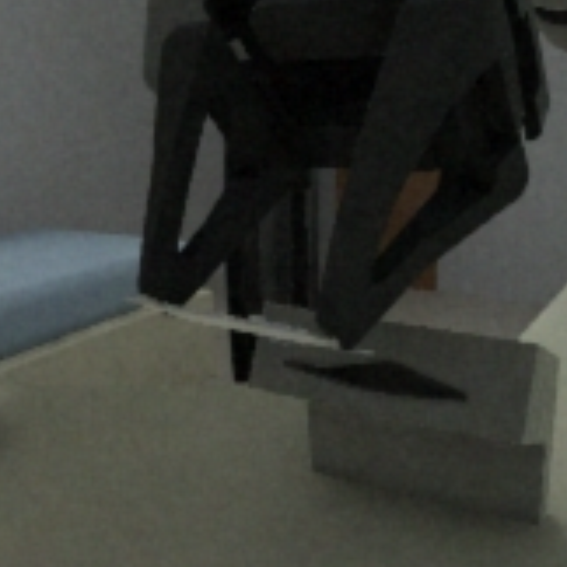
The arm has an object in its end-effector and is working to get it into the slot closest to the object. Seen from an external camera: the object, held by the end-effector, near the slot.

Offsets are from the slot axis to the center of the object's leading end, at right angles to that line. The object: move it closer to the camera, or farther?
Closer

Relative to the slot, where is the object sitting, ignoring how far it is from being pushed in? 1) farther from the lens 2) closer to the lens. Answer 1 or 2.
1

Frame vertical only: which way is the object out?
Toward the top

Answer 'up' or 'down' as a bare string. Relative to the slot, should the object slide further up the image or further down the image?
down

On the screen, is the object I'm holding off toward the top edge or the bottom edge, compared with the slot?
top
